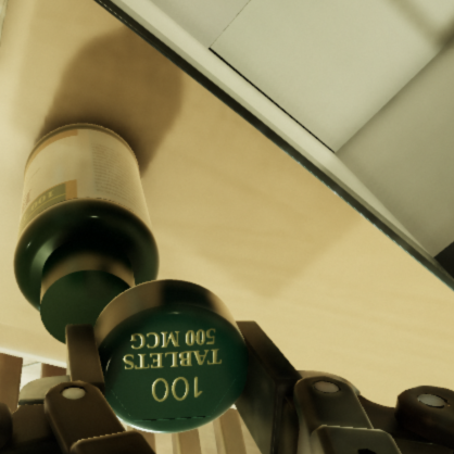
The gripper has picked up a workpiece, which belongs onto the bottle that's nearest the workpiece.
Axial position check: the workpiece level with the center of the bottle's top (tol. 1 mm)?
No
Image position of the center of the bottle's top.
(89, 311)
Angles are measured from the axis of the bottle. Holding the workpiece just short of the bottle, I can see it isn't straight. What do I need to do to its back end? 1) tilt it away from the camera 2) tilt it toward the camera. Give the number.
1
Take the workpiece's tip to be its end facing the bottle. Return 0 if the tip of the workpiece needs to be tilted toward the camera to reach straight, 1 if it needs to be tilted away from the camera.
0
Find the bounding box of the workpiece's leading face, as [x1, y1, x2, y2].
[91, 278, 235, 397]
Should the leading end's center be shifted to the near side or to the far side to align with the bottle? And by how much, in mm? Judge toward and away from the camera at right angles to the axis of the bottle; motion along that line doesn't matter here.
Far side, 4.8 mm
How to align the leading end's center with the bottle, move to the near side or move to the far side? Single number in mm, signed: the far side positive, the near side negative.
4.8
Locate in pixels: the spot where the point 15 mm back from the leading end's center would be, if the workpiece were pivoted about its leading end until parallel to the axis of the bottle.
(171, 380)
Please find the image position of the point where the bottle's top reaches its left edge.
(40, 317)
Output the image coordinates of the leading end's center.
(163, 341)
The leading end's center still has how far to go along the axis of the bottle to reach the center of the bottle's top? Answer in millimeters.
23.7 mm
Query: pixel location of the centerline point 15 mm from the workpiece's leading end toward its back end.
(171, 375)
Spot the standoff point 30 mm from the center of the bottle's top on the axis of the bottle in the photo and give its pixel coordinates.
(93, 379)
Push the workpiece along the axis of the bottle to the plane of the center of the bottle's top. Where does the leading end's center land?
(152, 290)
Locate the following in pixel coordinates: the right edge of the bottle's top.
(139, 304)
